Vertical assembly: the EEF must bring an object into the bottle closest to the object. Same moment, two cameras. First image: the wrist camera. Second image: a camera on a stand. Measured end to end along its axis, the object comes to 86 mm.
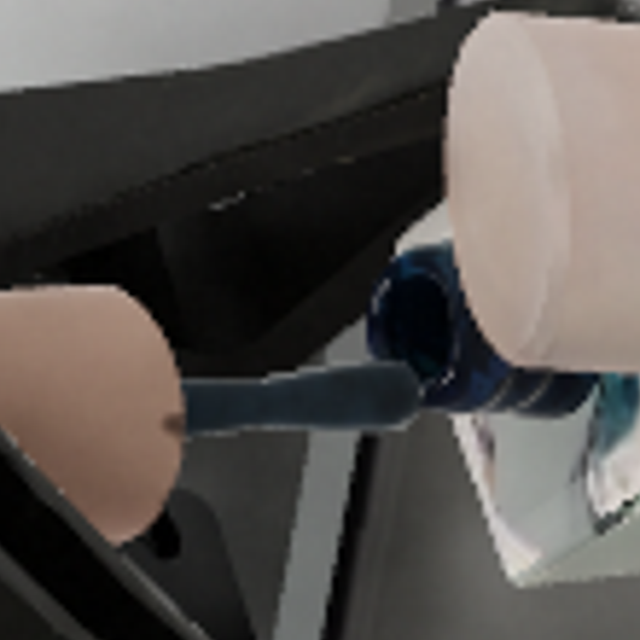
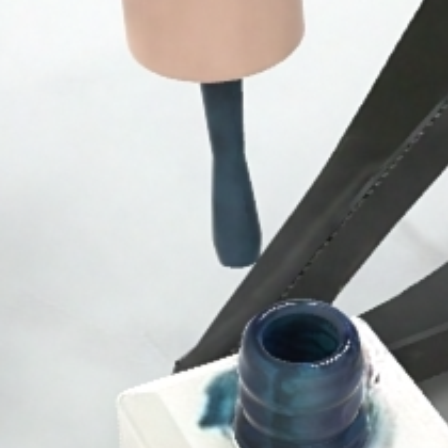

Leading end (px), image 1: (410, 393)
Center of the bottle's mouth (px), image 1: (412, 328)
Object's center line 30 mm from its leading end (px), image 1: (37, 419)
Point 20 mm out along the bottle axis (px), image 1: (172, 334)
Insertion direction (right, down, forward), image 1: [0.80, -0.07, 0.60]
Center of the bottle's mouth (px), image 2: (301, 333)
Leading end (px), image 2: (239, 263)
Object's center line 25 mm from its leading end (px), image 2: (216, 36)
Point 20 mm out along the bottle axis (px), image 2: (301, 163)
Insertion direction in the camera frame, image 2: [0.00, 0.78, 0.62]
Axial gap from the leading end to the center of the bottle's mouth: 5.2 mm
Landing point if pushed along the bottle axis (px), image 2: (240, 304)
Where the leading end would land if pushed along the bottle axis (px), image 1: (470, 390)
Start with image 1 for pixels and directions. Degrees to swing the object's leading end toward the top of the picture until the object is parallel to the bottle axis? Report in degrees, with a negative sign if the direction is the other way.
-1
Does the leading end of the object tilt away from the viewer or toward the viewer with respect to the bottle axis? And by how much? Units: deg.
Away, 3 deg
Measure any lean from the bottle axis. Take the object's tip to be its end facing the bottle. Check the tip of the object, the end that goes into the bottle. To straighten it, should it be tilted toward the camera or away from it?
Toward the camera
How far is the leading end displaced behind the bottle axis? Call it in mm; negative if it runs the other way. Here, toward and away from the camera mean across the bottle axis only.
-5.9
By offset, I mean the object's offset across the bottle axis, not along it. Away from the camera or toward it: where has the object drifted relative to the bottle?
Toward it
